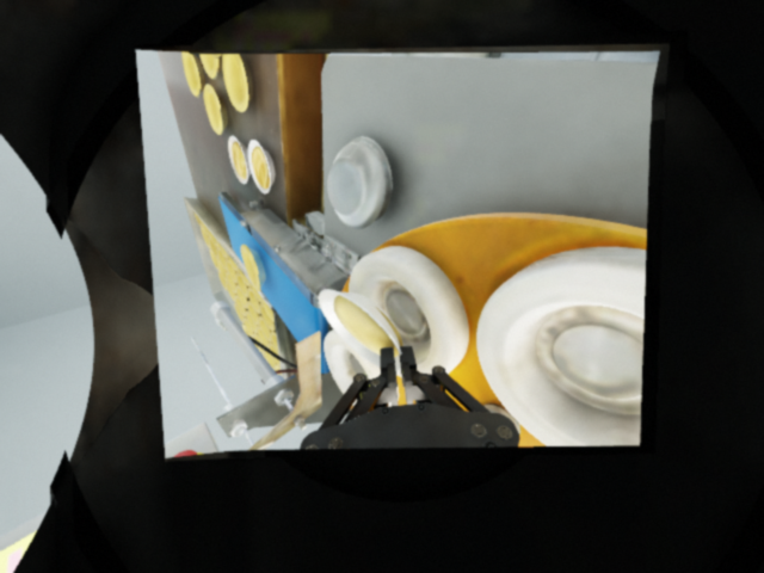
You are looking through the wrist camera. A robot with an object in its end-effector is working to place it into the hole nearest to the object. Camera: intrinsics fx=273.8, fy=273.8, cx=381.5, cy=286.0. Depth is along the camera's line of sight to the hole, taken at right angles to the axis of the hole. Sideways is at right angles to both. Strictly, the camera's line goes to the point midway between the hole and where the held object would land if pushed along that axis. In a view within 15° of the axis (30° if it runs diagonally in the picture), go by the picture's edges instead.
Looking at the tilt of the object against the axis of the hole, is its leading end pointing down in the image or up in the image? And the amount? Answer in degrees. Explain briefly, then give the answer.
Leading end at (371, 318)
10 mm back along its center line: (362, 328)
If it were straight, that would be at (360, 324)
The difference has a component of 4.2 px down in the image
At about 1.46 px/mm, that's 4.2 / 1.46 = 2.9 mm
Its rear end leans asin(2.9 / 10) = 17° that way, so its leading end points up in the image
Final answer: up, 17°

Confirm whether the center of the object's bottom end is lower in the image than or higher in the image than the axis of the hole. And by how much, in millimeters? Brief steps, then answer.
Leading end at (371, 318), hole at (392, 322)
Gap along the axis ≈ 13.6 mm
Pushed straight in, it lands at (385, 310)
Its miss has a component of 13.2 px up in the image
Scale that way ≈ 1.37 px/mm
Offset = 13.2 / 1.37 = 9.6 mm
Final answer: higher, 9.6 mm

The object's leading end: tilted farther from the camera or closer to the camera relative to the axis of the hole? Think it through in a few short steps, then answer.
Leading end at (371, 318)
10 mm back along its center line: (362, 328)
If it were straight, that would be at (360, 324)
The difference has a component of 1.0 px farther from the camera
At about 0.72 px/mm, that's 1.0 / 0.72 = 1.4 mm
Its rear end leans asin(1.4 / 10) = 8° that way, so its leading end points closer to the camera
Final answer: closer
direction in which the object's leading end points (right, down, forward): [0.61, -0.62, 0.49]
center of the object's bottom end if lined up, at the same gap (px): (378, 330)
